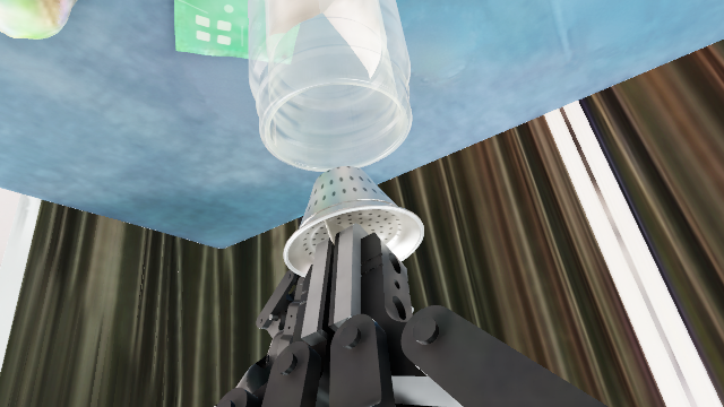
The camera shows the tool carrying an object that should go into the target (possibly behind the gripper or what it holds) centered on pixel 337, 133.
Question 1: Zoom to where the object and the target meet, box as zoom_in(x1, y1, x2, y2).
zoom_in(230, 10, 490, 270)
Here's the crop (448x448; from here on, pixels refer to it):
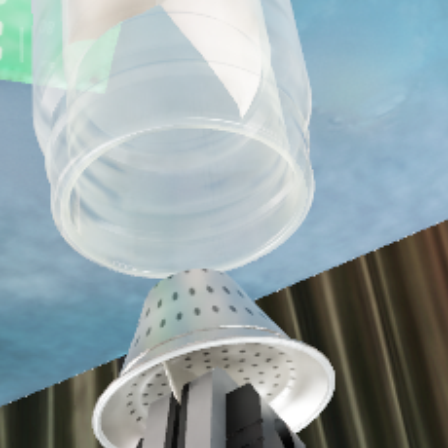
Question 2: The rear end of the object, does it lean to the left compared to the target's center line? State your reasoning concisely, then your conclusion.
Leading end at (192, 299)
10 mm back along its center line: (200, 338)
If it were straight, that would be at (197, 342)
The difference has a component of 4.1 px to the right
At about 4.91 px/mm, that's 4.1 / 4.91 = 0.8 mm
Its rear end leans asin(0.8 / 10) = 5° that way, so its leading end points to the left
Answer: No
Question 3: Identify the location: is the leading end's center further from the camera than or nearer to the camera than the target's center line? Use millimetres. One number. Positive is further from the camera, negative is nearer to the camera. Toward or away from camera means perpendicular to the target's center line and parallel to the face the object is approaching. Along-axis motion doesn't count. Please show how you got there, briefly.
Leading end at (192, 299), target at (185, 212)
Gap along the axis ≈ 17.2 mm
Pushed straight in, it lands at (184, 232)
Its miss has a component of 20.2 px further from the camera
Scale that way ≈ 2.72 px/mm
Offset = 20.2 / 2.72 = 7.4 mm
Answer: +7.4
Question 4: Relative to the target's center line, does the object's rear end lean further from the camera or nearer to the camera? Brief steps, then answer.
If it were straight, the object would be seen about 60° from end-on
It's seen about 53° from end-on
Its rear end leans 60 - 53 = 7° nearer to the camera, so its leading end points further from the camera
Answer: Nearer
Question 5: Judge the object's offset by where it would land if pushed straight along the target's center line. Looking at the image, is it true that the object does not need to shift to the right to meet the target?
No
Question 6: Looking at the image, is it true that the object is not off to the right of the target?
Yes
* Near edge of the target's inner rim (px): (176, 130)
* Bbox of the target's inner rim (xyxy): [67, 130, 299, 273]
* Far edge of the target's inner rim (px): (192, 272)
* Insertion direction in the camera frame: [-0.12, -0.89, 0.45]
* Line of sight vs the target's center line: 53 degrees
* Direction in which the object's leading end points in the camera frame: [-0.20, -0.80, 0.56]
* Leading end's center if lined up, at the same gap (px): (194, 281)
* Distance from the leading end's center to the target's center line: 7.4 mm
